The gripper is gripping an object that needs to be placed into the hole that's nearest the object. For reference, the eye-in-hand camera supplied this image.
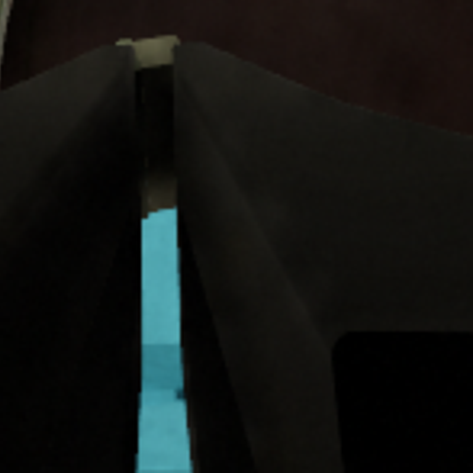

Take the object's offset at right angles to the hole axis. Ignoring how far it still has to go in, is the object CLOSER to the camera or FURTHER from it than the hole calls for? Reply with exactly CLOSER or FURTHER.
CLOSER
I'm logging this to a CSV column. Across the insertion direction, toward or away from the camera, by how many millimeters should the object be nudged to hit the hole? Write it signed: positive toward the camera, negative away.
-1.5
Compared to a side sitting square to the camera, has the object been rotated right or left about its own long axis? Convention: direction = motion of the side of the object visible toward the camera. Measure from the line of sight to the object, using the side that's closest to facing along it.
Right
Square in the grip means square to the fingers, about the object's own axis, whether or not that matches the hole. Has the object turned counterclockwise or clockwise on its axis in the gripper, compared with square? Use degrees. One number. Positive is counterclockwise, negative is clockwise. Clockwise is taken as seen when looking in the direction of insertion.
+12
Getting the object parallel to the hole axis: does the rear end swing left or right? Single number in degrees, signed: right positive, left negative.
-1
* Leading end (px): [157, 200]
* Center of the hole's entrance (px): [168, 373]
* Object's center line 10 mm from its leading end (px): [154, 121]
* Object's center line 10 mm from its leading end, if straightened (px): [152, 118]
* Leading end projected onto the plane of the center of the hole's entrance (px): [169, 383]
